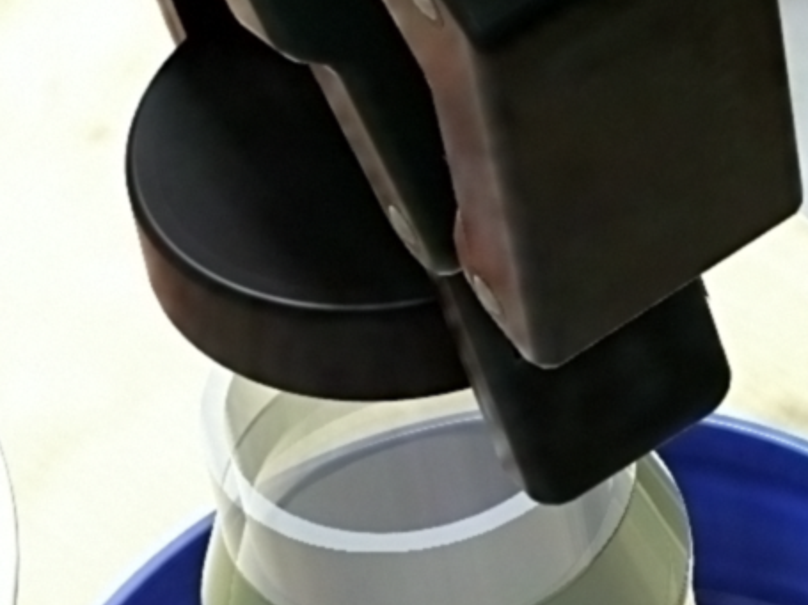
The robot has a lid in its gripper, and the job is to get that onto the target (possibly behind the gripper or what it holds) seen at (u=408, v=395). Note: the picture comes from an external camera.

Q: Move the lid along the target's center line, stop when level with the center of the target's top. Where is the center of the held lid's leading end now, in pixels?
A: [450, 395]
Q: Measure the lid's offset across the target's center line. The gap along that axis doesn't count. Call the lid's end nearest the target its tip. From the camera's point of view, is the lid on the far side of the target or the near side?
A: The near side
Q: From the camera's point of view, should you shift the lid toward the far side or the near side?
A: The far side
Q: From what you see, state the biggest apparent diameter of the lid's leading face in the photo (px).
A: 539 px
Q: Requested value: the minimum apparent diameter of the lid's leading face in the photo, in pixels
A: 365 px
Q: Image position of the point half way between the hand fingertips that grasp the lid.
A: [484, 295]
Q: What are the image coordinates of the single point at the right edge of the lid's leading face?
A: [674, 152]
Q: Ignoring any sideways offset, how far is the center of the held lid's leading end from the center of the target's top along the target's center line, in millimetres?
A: 25 mm
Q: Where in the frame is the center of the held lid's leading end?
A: [410, 210]
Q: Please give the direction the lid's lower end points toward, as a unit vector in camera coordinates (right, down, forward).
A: [0.13, 0.73, 0.67]
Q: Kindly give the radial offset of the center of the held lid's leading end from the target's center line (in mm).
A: 4 mm
